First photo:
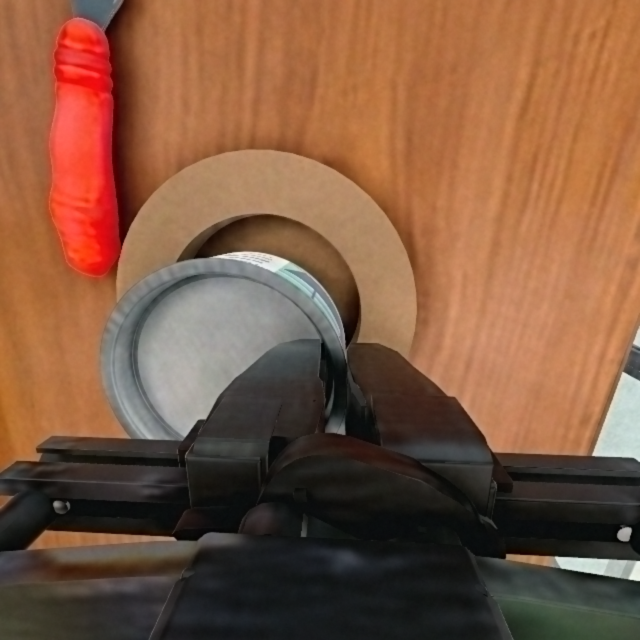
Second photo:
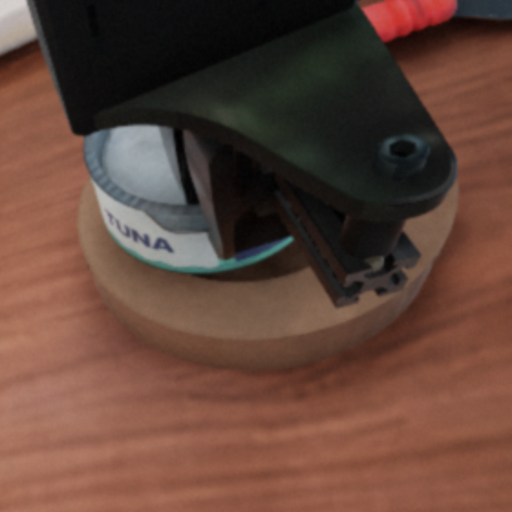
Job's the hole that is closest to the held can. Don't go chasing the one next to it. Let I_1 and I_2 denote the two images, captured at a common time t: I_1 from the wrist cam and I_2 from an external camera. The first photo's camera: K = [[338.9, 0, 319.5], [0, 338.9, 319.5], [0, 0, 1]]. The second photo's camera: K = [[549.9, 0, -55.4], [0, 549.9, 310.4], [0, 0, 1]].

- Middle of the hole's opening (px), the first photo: [262, 315]
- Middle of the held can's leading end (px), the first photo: [252, 344]
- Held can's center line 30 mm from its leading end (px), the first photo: [224, 383]
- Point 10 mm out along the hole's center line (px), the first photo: [255, 324]
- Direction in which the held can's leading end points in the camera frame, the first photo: [0.07, -0.28, 0.96]
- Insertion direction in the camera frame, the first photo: [0.07, -0.28, 0.96]
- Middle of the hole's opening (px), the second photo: [241, 191]
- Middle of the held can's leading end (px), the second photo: [204, 191]
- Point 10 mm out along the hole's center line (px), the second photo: [241, 170]
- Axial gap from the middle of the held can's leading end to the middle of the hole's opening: 1.9 mm
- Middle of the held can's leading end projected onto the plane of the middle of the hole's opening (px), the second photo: [204, 195]
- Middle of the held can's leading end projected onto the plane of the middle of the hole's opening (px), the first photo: [254, 342]
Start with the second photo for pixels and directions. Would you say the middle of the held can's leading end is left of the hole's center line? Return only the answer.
Yes
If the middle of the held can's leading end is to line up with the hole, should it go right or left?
Right
